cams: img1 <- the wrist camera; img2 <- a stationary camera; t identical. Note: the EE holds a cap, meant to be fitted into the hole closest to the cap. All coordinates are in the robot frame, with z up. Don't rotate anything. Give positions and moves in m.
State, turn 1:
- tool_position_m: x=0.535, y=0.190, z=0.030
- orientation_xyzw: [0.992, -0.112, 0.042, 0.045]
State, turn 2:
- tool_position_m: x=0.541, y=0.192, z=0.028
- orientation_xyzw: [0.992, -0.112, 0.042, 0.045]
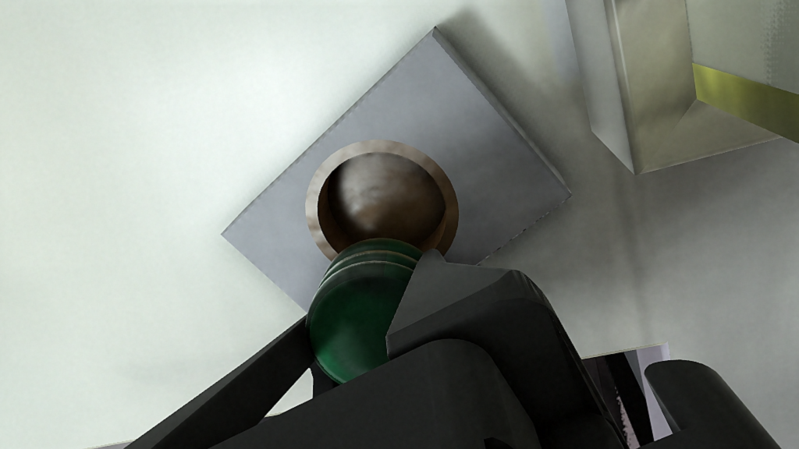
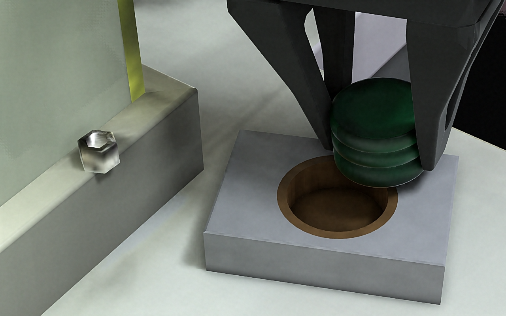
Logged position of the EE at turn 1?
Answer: x=0.535, y=0.190, z=0.030
